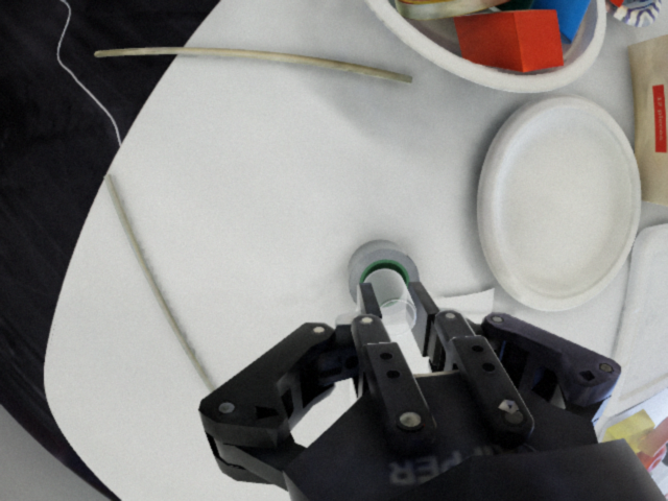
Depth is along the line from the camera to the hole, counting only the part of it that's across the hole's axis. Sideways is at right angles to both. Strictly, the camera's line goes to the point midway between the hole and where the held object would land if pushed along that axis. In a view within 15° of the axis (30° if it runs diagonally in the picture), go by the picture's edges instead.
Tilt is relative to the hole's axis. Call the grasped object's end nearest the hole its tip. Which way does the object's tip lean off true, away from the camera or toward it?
Toward
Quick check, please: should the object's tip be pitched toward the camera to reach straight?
No
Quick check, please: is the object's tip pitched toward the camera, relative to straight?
Yes
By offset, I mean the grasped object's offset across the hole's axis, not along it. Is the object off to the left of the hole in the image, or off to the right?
It's off to the left.
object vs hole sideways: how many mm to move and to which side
1.8 mm, right
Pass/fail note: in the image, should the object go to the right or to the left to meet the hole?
To the right
